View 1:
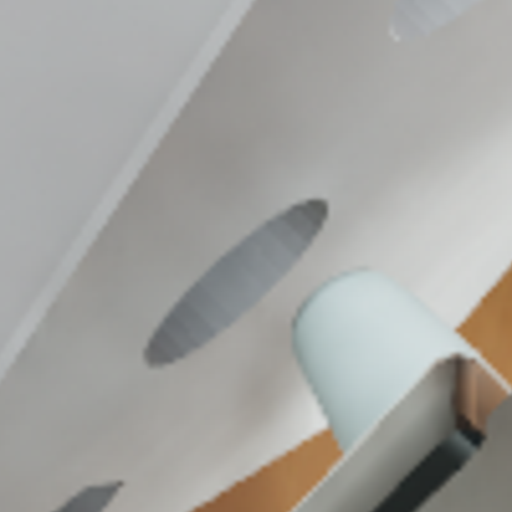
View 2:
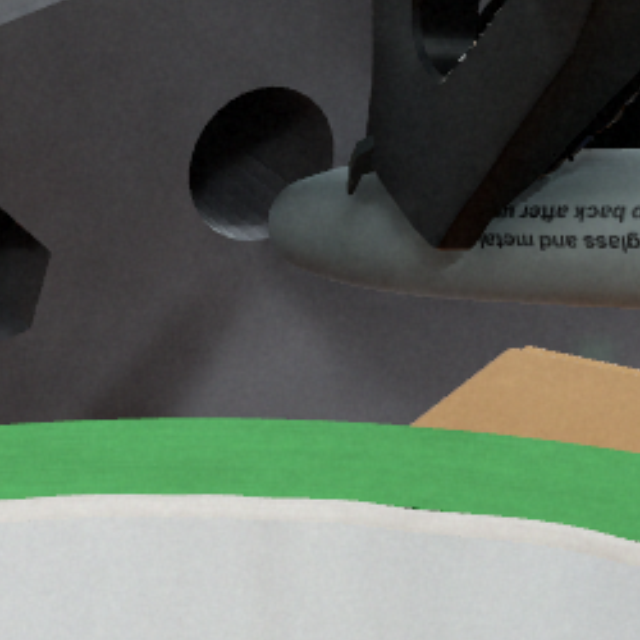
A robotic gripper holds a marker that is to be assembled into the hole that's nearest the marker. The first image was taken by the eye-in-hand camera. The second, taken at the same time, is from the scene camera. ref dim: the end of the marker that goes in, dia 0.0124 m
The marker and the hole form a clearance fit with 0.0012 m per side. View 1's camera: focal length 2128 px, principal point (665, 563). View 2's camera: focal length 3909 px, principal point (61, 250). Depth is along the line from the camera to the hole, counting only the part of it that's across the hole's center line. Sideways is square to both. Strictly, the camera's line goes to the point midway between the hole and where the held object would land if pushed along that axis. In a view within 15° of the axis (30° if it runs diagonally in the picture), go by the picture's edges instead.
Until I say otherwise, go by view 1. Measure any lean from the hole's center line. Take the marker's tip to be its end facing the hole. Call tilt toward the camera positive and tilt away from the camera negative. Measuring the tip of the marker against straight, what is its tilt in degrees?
-19°

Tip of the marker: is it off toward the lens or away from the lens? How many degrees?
Away from the lens, 19°

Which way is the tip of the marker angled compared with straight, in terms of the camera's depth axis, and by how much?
Away from the camera, 19°

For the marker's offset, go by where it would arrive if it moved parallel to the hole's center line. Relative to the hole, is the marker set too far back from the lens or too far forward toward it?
Too far back from the lens, 4 mm.

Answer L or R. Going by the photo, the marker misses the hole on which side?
R

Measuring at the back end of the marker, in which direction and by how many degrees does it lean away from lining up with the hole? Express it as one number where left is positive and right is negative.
+5°

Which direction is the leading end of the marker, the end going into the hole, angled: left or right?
right

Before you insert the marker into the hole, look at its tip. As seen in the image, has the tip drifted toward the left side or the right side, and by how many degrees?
The right side, 5 degrees
